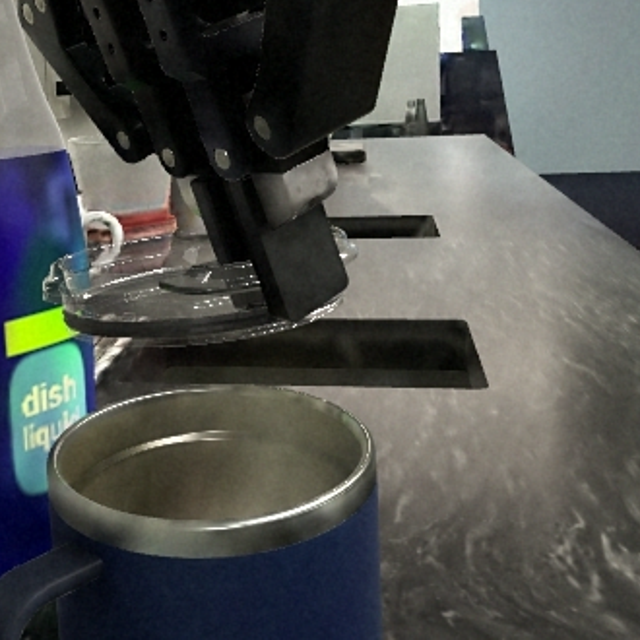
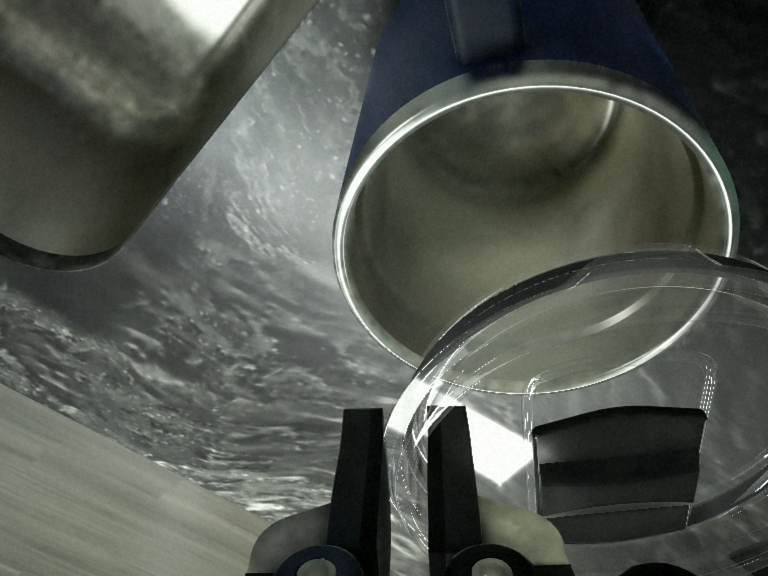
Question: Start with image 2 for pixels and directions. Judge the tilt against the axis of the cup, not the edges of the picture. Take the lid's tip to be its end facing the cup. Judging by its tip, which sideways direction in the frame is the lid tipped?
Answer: Left

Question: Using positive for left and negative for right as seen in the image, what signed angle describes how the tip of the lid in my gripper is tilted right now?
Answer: 5°

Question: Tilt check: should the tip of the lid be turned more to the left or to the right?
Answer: right

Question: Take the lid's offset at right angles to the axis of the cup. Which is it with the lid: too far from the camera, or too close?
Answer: Too far from the camera, 12.7 mm.

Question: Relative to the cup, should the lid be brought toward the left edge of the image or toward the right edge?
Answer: It should be brought toward the left edge.
